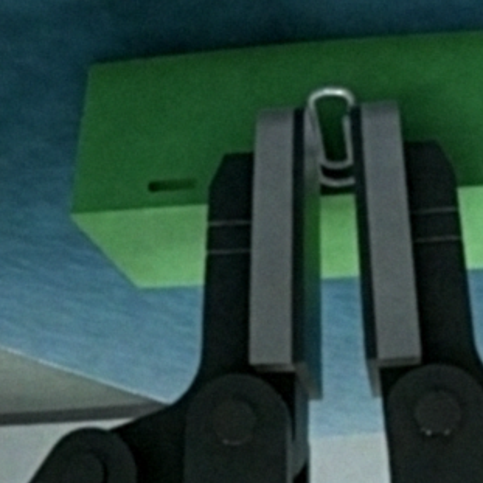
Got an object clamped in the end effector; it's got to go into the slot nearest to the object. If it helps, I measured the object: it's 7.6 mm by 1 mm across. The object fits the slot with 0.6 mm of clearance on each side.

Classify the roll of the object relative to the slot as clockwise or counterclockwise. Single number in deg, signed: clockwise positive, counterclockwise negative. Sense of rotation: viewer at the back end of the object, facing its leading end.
0

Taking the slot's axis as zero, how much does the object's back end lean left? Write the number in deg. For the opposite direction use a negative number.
-1

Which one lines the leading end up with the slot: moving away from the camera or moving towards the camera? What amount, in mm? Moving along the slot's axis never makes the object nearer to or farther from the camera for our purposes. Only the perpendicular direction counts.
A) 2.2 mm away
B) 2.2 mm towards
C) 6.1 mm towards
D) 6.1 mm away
A
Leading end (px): [340, 183]
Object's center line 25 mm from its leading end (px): [327, 103]

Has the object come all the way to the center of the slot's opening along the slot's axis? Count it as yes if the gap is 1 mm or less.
Yes
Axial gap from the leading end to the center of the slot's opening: 0.2 mm
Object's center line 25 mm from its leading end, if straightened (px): [323, 104]
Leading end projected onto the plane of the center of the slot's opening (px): [341, 184]
